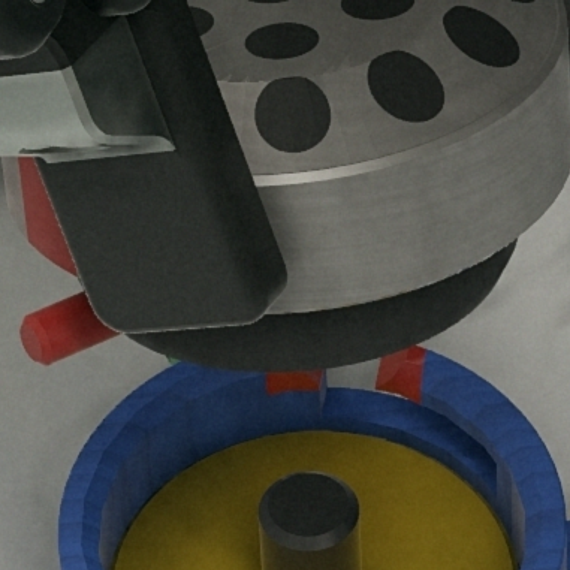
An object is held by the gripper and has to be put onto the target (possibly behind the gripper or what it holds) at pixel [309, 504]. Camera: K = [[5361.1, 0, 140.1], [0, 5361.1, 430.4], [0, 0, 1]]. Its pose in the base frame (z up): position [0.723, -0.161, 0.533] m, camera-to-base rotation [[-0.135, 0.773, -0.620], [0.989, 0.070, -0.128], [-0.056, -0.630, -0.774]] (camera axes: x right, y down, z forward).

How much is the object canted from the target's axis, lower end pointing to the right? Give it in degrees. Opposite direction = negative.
2

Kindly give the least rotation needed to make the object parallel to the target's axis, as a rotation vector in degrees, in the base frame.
[-5, 17, 0]

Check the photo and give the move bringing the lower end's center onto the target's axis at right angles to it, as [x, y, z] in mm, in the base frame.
[0.0, -0.1, 0.0]

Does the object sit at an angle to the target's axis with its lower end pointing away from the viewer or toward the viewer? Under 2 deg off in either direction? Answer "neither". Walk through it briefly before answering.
If it were straight, the object would be seen about 41° from end-on
It's seen about 59° from end-on
Its tail end leans 59 - 41 = 18° away from the viewer, so its lower end points toward the viewer
So: Toward

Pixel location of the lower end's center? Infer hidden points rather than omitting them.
(297, 262)

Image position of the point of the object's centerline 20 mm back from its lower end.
(283, 106)

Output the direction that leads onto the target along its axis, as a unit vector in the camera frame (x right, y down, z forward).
[0.06, 0.63, 0.77]

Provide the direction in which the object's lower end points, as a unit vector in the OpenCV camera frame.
[0.09, 0.84, 0.54]

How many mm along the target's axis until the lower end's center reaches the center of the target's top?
43.8 mm

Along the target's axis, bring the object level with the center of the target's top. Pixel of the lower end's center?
(310, 504)
